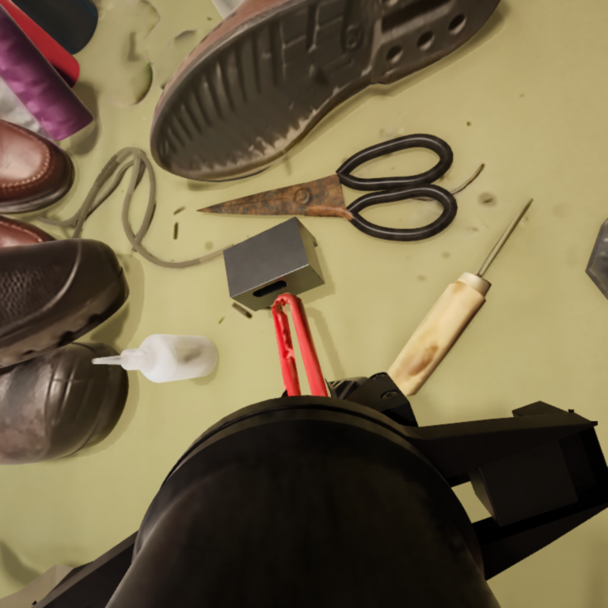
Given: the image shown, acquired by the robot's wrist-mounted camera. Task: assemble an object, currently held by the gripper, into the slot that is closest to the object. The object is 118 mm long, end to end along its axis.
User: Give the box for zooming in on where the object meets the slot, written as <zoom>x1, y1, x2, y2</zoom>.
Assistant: <zoom>210, 280, 380, 450</zoom>
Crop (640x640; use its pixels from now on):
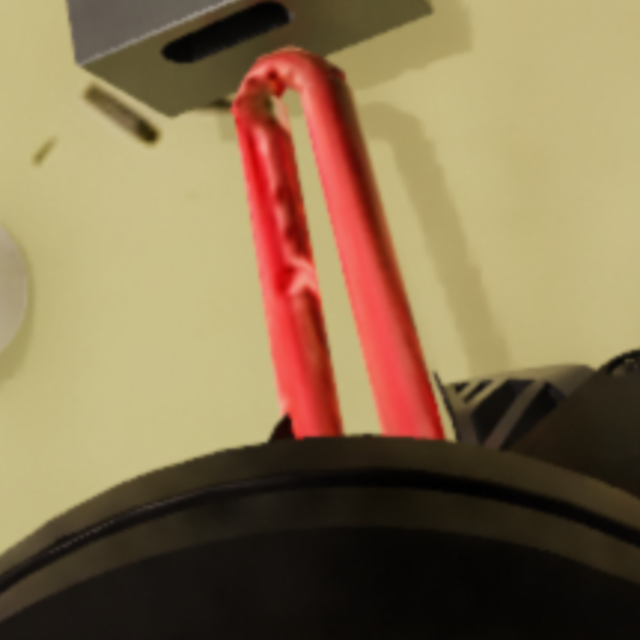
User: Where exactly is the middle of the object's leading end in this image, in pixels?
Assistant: [278, 52]
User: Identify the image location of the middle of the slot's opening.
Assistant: [224, 33]
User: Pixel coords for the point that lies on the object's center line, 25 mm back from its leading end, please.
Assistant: [303, 179]
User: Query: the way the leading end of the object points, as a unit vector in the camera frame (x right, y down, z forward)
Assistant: [-0.20, -0.87, 0.45]
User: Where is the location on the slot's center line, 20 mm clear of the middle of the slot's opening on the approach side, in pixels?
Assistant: [246, 136]
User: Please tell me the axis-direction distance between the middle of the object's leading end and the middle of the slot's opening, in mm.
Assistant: 3.2
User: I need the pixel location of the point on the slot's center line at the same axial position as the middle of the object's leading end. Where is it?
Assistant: [227, 49]
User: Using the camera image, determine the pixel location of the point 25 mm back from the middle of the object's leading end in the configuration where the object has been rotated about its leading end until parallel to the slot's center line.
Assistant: [307, 181]
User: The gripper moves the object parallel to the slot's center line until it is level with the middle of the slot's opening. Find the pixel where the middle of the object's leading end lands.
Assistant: [274, 37]
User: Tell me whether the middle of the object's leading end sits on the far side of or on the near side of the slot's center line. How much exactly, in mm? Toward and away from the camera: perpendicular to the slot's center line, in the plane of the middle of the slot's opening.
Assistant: 5.2 mm to the far side
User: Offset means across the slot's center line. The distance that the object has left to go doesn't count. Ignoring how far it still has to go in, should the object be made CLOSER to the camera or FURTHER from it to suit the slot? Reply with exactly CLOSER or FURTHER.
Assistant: CLOSER
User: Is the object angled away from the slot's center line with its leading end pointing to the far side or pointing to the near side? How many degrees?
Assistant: 3 degrees to the far side
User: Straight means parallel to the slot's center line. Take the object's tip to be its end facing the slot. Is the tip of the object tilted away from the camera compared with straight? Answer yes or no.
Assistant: yes
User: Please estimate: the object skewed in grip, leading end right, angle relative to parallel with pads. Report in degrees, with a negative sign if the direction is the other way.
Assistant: +6
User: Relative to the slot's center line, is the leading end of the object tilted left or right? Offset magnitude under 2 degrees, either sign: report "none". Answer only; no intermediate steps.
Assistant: none
